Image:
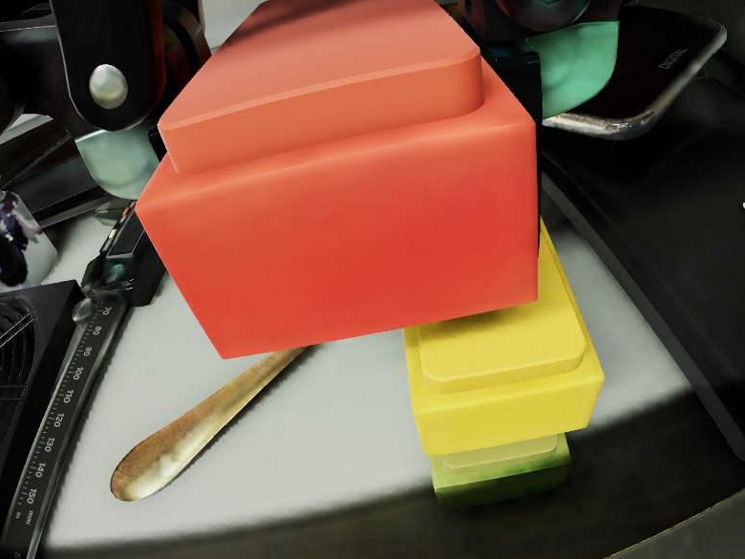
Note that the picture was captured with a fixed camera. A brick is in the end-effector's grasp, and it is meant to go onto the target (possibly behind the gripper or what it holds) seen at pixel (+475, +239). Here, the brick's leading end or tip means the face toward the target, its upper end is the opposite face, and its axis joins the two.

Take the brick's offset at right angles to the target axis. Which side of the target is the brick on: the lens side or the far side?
the lens side
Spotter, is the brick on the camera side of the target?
Yes
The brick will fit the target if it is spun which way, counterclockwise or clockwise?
clockwise
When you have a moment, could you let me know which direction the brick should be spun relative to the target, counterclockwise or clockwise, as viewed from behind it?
Clockwise
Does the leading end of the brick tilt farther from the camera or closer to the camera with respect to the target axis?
closer
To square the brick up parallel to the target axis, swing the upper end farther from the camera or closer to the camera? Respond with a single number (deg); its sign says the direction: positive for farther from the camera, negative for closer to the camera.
-5.7
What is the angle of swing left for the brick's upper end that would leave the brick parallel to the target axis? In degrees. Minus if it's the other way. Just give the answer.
-1.6
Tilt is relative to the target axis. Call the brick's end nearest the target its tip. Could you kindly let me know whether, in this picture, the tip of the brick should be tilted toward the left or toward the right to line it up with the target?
The tip should be tilted toward the left.
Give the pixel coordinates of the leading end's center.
[363, 172]
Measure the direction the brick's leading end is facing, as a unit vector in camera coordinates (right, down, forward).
[0.14, 0.75, 0.65]
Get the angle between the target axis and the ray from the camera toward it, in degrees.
46.4°
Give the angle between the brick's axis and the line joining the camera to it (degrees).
61.6°
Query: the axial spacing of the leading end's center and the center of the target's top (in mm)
25.1 mm
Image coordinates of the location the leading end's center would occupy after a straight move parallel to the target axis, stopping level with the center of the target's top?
[389, 287]
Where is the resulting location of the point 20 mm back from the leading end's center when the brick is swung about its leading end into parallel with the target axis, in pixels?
[335, 43]
